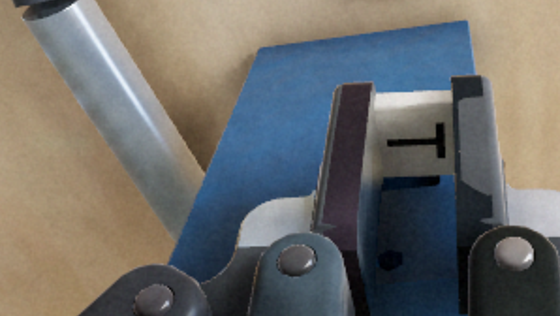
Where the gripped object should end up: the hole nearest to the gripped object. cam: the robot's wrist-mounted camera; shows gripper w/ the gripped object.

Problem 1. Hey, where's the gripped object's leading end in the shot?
(418, 171)
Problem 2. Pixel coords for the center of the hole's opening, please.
(393, 181)
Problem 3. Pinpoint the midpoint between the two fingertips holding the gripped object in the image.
(415, 116)
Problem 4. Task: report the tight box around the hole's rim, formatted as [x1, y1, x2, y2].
[346, 168, 440, 195]
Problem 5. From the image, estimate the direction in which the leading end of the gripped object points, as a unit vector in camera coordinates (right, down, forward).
[0.08, 0.73, 0.68]
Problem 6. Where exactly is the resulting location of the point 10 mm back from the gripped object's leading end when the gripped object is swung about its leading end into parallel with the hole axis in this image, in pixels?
(411, 131)
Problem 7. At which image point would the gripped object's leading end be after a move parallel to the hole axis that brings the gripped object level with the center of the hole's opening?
(421, 187)
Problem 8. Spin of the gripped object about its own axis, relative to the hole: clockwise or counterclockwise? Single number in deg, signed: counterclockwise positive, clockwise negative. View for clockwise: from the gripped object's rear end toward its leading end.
-1
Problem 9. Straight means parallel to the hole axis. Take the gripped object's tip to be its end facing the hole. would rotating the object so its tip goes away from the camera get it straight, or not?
no
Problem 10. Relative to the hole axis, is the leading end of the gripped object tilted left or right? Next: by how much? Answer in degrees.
4 degrees left
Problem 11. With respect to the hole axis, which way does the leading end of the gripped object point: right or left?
Left
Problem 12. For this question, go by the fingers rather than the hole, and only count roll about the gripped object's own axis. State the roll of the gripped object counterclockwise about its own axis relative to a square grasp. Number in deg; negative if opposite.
0
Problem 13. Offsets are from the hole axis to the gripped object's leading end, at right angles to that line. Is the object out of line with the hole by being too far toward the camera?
Yes
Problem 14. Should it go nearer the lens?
No
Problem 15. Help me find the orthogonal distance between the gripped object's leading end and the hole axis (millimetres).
7
